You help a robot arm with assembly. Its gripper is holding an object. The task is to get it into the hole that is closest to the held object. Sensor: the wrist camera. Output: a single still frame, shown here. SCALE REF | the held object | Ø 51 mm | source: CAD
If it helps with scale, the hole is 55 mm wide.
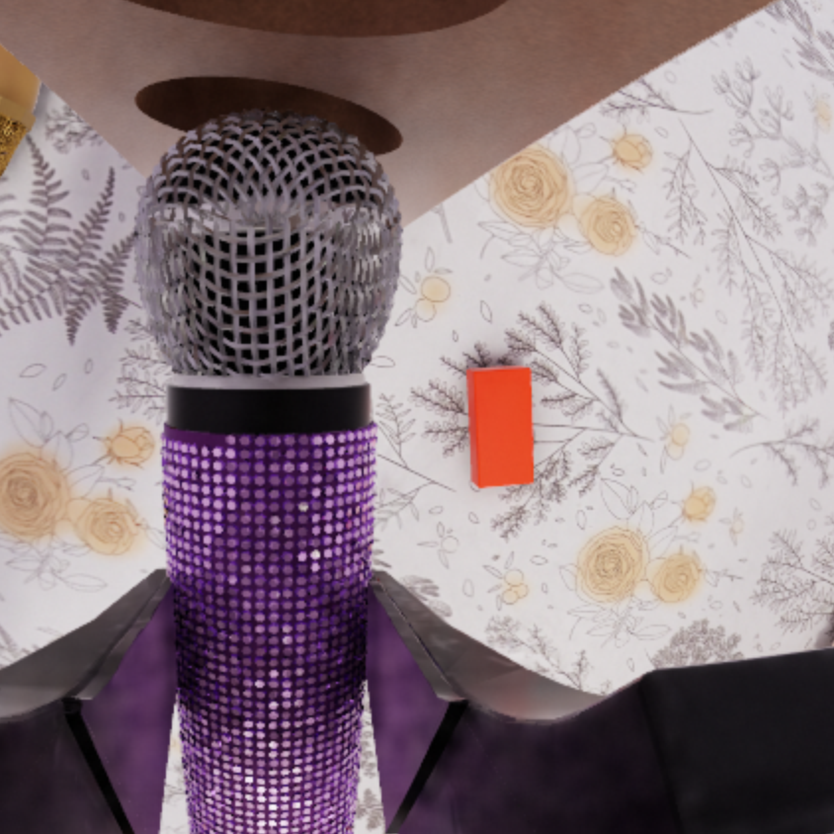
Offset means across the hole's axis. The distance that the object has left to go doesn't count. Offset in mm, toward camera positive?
8 mm
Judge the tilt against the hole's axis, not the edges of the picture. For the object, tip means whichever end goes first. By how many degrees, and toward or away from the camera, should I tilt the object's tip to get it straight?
2 degrees, toward the camera.
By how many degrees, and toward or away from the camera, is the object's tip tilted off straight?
2 degrees, away from the camera.
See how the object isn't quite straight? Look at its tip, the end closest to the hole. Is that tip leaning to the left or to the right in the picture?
Left
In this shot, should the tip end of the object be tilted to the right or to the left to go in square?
It should be tilted to the right.
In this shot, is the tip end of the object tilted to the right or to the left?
It's tilted to the left.
